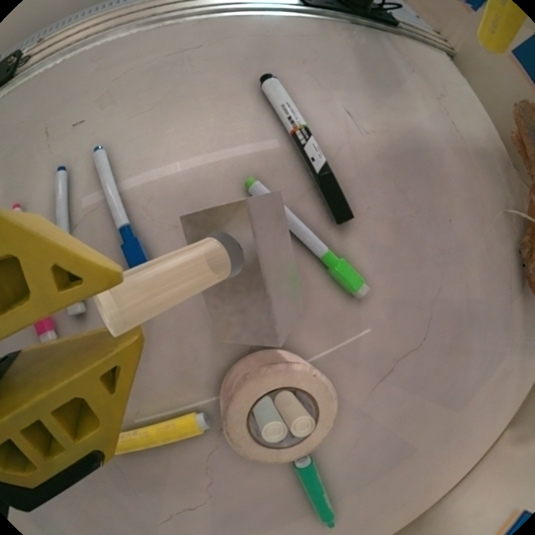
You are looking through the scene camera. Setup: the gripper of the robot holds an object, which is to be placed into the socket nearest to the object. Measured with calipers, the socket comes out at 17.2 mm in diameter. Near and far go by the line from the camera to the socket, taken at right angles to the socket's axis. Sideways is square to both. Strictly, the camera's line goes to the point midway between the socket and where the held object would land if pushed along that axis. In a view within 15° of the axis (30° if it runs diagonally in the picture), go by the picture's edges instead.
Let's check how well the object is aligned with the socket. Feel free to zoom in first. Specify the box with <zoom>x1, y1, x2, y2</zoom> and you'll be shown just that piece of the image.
<zoom>80, 140, 290, 350</zoom>
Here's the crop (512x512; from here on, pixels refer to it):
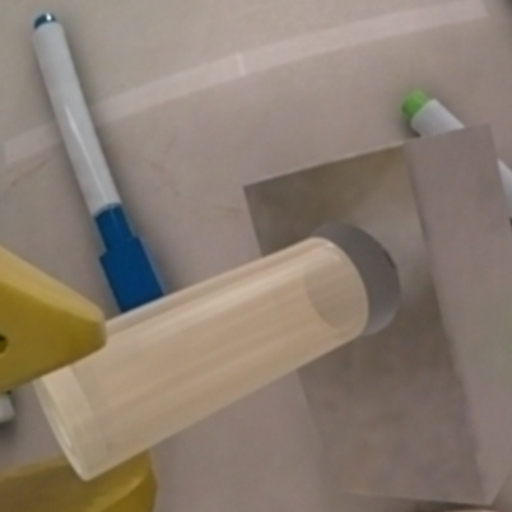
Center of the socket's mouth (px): (347, 281)
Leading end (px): (330, 289)
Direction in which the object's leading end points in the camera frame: [0.62, -0.36, 0.70]
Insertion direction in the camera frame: [0.39, -0.35, 0.85]
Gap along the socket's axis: 0.0040 m
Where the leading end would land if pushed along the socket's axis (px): (346, 280)
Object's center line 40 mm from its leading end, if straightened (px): (100, 432)

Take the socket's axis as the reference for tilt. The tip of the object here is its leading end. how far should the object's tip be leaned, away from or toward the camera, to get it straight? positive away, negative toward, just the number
+15°

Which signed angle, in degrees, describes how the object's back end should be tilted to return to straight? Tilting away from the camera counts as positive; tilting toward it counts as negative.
-15°

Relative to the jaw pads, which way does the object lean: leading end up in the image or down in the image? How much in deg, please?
0 deg
